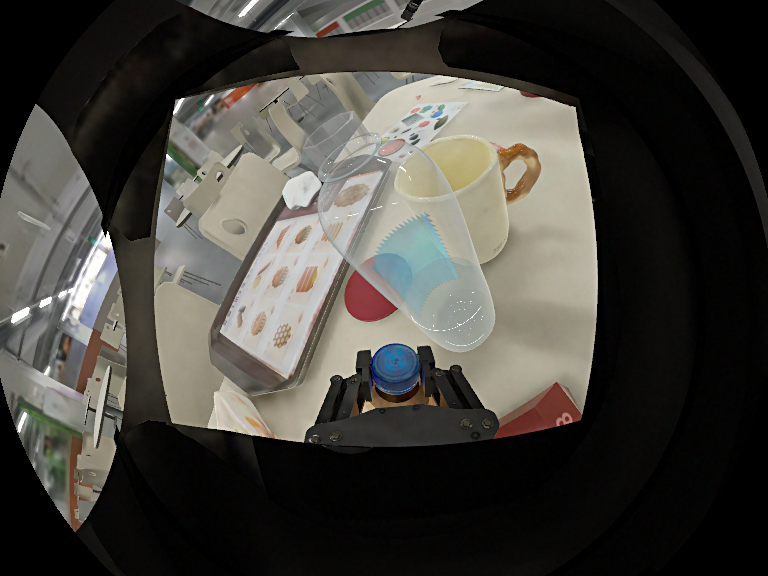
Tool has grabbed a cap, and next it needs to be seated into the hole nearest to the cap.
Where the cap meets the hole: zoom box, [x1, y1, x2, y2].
[340, 330, 440, 430]
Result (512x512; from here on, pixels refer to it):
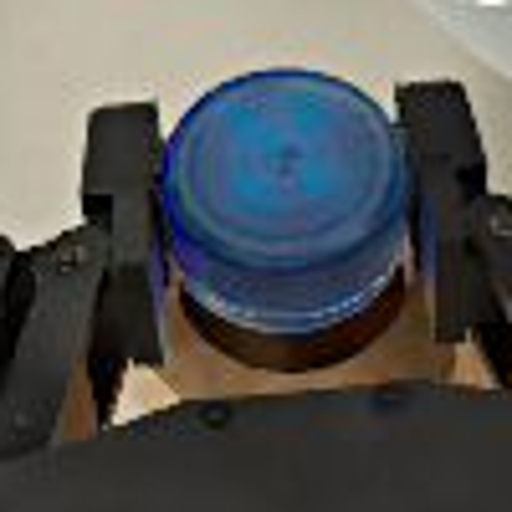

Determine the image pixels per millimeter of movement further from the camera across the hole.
6.5

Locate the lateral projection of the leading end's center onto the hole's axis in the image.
(290, 242)

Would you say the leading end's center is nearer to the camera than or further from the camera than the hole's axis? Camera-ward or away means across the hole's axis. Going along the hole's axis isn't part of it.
further

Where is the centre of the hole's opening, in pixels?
(292, 263)

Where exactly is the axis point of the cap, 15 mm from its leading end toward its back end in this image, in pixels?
(283, 168)

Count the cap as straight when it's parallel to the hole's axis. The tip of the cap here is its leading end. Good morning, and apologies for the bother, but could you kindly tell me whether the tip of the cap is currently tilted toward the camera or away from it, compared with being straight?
Toward

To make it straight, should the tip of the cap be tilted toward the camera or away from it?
The tip should be tilted 5° away from the camera.

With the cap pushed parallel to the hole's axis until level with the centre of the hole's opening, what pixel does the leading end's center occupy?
(288, 251)

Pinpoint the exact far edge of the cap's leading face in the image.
(280, 134)

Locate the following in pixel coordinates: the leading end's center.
(286, 230)

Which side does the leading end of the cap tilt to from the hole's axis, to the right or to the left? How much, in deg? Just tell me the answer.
left, 1°

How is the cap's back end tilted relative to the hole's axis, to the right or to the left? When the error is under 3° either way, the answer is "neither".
neither

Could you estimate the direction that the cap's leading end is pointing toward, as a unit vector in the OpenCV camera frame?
[0.06, 0.76, 0.65]

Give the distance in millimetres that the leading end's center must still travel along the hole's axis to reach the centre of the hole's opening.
6.9 mm

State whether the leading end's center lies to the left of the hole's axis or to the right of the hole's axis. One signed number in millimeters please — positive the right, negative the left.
-0.4

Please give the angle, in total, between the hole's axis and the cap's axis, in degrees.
5°
